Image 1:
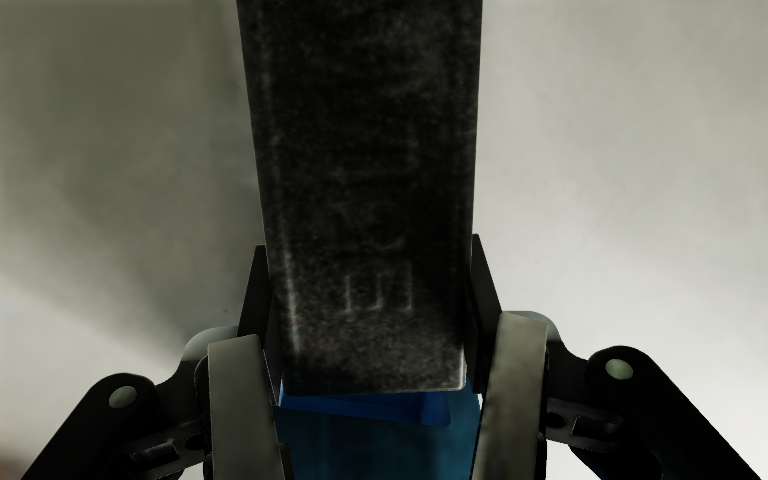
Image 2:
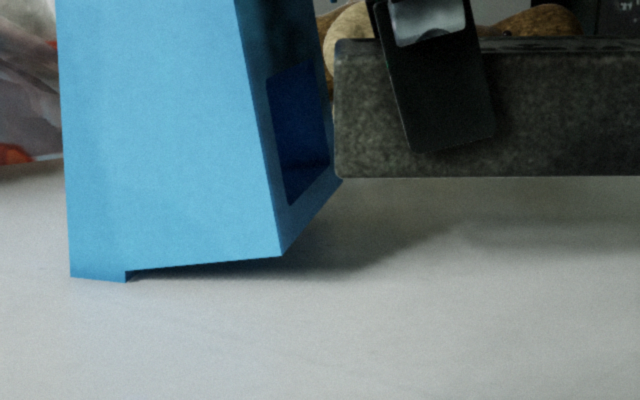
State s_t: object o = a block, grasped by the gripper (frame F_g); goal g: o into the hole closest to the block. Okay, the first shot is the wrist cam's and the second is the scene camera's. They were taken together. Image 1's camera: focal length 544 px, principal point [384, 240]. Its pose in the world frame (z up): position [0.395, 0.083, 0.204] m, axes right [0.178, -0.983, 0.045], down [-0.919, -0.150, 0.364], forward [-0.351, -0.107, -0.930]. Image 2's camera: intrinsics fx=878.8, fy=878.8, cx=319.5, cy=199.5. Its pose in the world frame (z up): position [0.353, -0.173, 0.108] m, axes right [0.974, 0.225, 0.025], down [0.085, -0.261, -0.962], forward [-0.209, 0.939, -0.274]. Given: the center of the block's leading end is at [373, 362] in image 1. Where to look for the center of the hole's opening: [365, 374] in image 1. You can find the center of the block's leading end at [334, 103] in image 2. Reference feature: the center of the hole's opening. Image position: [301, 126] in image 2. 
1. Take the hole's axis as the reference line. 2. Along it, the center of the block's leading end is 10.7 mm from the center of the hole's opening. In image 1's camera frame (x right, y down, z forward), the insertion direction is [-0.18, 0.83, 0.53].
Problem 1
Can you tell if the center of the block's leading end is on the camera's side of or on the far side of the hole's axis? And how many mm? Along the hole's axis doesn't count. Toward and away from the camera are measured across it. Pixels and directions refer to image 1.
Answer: camera's side, 5 mm

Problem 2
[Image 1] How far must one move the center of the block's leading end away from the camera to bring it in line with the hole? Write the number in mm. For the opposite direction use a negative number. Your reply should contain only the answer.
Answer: 5

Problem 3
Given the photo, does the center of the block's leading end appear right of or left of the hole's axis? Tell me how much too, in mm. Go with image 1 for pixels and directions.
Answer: right, 2 mm

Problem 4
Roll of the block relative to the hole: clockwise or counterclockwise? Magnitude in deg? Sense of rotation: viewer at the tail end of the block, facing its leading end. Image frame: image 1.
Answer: counterclockwise, 1 degree

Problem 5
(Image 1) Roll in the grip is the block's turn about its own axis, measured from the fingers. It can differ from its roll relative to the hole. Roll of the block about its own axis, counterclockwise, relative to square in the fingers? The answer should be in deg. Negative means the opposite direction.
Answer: 0

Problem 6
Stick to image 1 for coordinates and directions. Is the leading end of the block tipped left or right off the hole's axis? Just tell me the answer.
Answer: right

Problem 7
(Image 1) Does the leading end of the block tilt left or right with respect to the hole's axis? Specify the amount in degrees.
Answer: right, 13 degrees

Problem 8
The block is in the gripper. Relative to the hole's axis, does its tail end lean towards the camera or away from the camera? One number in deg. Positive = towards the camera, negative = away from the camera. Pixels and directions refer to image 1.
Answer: -7

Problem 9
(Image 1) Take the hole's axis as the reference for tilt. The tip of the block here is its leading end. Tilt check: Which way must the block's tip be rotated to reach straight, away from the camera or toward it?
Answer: The tip must be rotated 7° away from the camera.
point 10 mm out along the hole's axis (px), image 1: [371, 351]
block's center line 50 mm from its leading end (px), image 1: [368, 204]
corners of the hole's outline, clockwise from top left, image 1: [290, 327], [440, 347], [451, 427], [274, 407]
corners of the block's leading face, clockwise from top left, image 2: [334, 38], [335, 140], [334, 180], [333, 56]
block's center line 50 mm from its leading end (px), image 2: [516, 101]
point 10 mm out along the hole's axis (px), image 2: [335, 121]
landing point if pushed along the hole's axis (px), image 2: [297, 108]
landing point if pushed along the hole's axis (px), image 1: [367, 387]
